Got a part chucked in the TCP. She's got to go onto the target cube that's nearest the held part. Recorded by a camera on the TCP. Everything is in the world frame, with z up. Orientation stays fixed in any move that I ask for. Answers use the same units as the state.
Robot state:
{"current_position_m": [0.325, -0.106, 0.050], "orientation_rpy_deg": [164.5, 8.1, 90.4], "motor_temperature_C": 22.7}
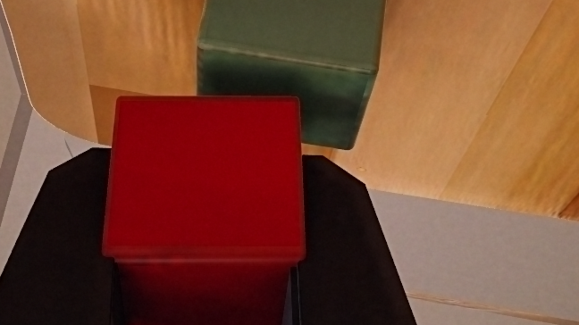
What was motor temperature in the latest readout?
22.7 C
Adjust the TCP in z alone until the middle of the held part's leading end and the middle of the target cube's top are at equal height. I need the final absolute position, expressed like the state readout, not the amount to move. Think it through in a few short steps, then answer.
Now at [0.325, -0.106, 0.050]
Move by [0.000, 0.000, -0.010]
x: 0.325 + 0.000 = 0.325
y: -0.106 + 0.000 = -0.106
z: 0.050 - 0.010 = 0.040
Final answer: [0.325, -0.106, 0.040]
